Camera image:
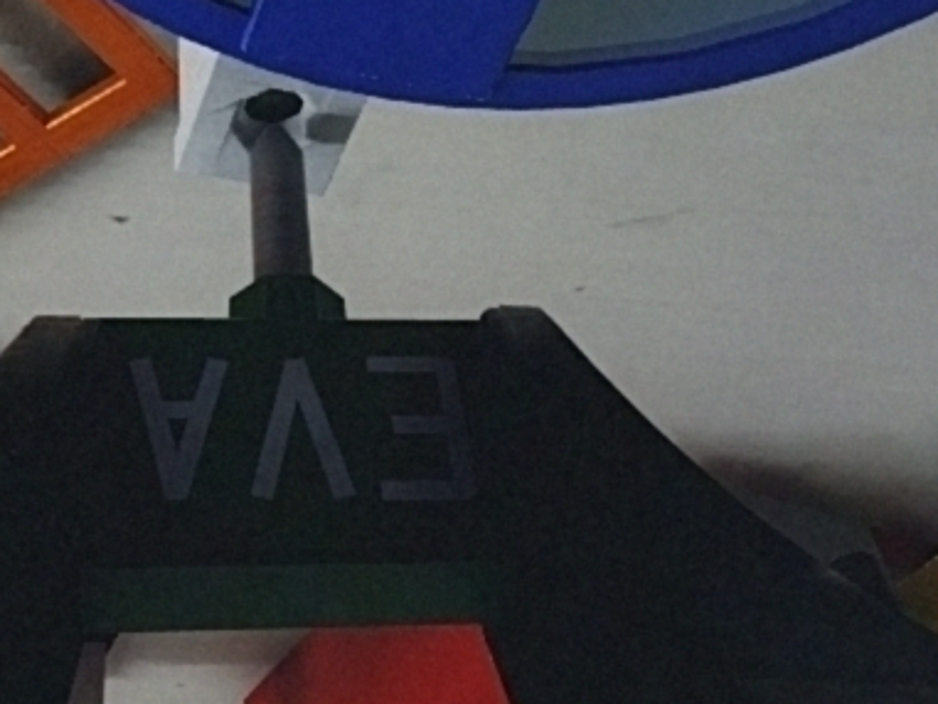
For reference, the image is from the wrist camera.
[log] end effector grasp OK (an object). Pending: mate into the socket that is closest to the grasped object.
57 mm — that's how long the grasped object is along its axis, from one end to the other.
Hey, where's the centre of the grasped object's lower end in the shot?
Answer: x=274, y=128
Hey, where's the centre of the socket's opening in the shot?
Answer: x=276, y=121
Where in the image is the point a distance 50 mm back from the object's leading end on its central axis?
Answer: x=297, y=520
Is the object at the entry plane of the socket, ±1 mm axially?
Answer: yes
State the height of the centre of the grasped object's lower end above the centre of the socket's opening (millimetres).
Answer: 1 mm
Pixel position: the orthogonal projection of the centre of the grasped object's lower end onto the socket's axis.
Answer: x=276, y=125
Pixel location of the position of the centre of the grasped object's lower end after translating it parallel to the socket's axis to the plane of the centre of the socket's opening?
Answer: x=274, y=124
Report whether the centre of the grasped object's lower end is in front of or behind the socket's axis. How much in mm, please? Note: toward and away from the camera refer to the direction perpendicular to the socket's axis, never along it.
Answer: 0 mm
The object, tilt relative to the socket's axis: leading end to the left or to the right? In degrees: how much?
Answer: right, 1.7 degrees
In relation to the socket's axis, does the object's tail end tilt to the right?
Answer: no
